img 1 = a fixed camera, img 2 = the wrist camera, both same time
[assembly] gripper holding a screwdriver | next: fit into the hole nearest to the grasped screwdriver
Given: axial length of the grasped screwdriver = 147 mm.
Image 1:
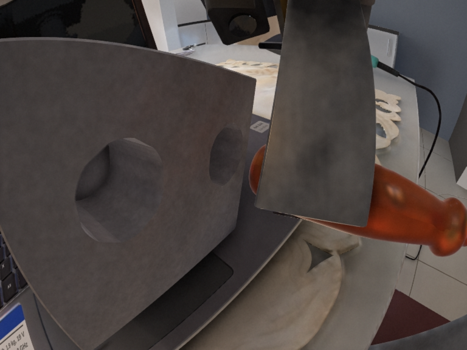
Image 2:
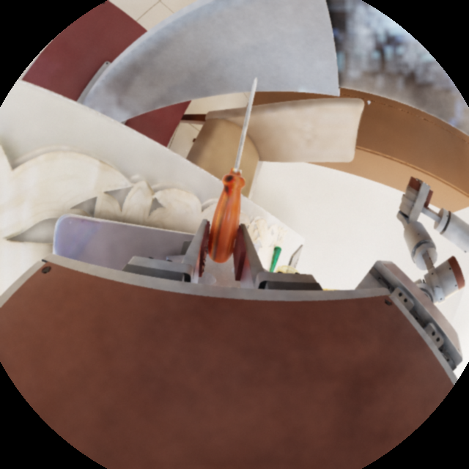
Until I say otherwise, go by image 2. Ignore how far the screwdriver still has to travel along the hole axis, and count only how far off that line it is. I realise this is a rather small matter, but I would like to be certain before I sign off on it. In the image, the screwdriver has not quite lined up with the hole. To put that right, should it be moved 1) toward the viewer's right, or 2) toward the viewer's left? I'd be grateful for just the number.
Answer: 2

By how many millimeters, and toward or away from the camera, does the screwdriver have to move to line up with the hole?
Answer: 4 mm toward the camera.

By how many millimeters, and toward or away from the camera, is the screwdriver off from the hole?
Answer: 4 mm away from the camera.

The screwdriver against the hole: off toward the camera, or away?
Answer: away
